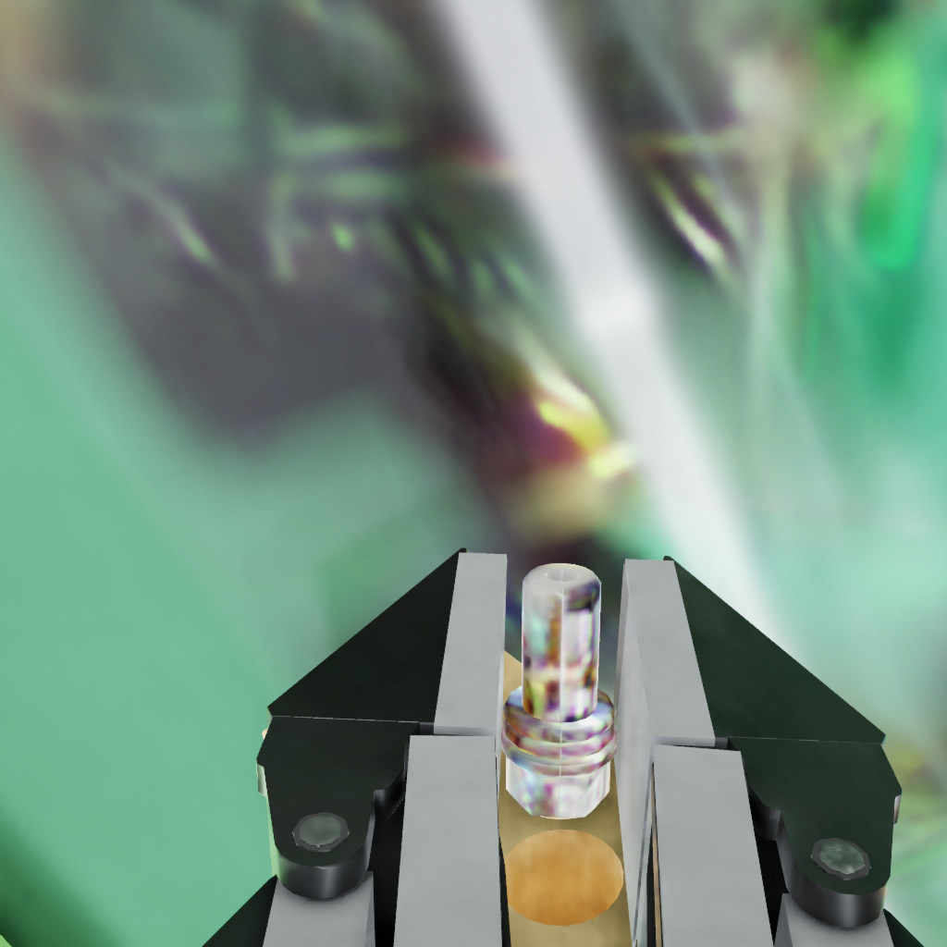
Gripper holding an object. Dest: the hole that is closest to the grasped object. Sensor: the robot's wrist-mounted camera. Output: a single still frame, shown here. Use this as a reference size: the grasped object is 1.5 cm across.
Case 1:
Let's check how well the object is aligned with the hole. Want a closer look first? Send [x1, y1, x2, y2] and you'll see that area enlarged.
[330, 447, 830, 947]
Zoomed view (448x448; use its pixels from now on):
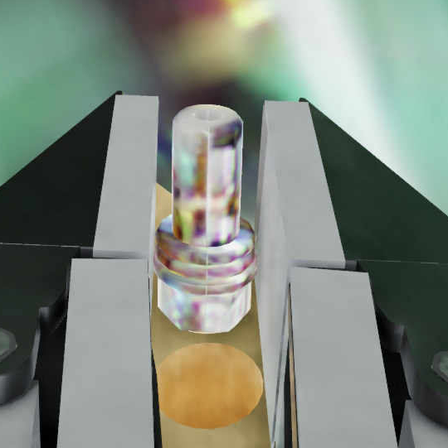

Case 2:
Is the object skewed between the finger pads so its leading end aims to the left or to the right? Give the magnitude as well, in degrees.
Right, 1 degree

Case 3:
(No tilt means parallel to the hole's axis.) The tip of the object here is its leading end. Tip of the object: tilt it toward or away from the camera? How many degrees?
Away, 10°

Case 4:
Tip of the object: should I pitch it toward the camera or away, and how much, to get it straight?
Away, 10°

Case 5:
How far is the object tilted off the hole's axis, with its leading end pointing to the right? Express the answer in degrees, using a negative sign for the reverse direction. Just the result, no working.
-5

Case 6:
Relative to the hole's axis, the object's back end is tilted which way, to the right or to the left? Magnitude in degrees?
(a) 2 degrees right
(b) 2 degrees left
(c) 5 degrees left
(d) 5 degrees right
d

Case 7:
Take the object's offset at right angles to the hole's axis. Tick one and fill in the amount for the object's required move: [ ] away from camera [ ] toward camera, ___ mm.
Toward camera, 4.6 mm

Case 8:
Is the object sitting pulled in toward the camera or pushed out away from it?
Pushed out away from the camera, 4.6 mm.

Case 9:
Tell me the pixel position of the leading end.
(203, 311)

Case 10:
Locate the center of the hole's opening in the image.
(207, 383)

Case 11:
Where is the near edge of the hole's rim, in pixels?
(211, 429)

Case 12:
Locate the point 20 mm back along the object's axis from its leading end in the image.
(206, 187)

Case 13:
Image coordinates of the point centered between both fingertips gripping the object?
(207, 185)

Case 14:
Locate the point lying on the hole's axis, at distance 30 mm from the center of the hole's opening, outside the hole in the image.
(193, 220)

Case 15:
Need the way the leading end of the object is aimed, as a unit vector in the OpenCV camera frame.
[0.00, 0.96, 0.29]

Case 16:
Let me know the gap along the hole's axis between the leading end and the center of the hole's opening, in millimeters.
9.5 mm

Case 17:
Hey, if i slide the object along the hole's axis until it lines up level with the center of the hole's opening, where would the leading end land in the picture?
(207, 359)

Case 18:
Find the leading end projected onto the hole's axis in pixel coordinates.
(203, 335)

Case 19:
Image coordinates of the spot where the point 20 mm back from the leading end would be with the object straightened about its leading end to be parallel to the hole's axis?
(194, 201)
